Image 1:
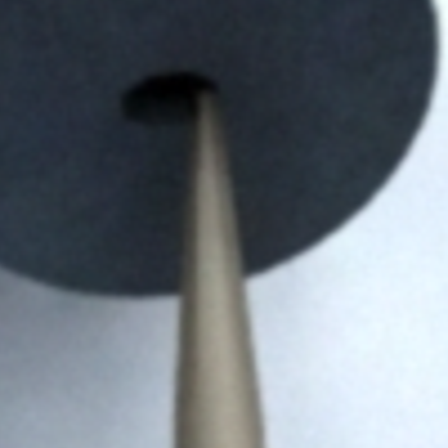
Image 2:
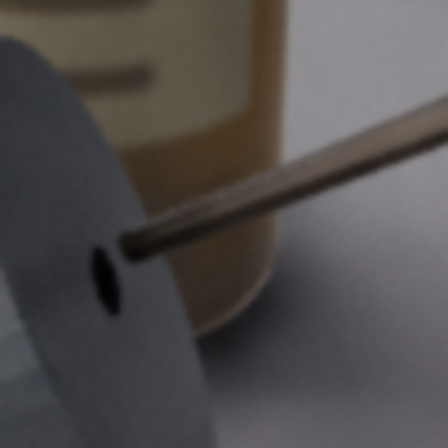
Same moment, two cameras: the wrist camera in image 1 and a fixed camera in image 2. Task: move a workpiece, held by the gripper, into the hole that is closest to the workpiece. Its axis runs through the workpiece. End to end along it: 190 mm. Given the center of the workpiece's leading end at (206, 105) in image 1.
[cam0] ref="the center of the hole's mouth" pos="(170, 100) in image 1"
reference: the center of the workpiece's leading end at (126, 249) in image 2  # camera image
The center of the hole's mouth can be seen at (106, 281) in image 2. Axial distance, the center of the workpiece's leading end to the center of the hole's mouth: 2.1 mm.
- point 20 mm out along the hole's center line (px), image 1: (213, 271)
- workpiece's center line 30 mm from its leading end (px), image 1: (216, 368)
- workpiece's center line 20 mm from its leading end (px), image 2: (343, 161)
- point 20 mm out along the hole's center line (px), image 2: (331, 188)
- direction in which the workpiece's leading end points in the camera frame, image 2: [-0.84, 0.32, 0.44]
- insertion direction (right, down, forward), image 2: [-0.89, 0.35, 0.29]
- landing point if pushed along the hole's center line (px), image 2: (103, 258)
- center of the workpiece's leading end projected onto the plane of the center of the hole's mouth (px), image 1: (201, 89)
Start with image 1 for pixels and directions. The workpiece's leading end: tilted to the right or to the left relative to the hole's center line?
right
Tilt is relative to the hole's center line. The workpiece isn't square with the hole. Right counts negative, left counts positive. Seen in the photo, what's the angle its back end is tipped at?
7°
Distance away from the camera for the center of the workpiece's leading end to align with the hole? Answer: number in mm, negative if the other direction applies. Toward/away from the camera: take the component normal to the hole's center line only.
0.2
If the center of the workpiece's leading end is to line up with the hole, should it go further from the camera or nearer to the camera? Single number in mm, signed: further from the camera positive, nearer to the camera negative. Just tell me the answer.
0.2
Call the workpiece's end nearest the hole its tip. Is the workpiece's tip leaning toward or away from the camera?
It's leaning away from the camera.
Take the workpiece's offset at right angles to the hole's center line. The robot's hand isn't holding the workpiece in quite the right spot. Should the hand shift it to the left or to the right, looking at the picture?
It should shift it to the left.
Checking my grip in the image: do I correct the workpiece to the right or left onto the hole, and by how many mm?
Left, 2.6 mm
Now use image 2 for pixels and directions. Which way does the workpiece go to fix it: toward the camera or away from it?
Toward the camera, 2.0 mm.
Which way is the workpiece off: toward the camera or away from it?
Away from the camera, 2.0 mm.
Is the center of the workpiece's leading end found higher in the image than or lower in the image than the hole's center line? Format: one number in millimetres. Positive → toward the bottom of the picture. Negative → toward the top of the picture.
-1.8
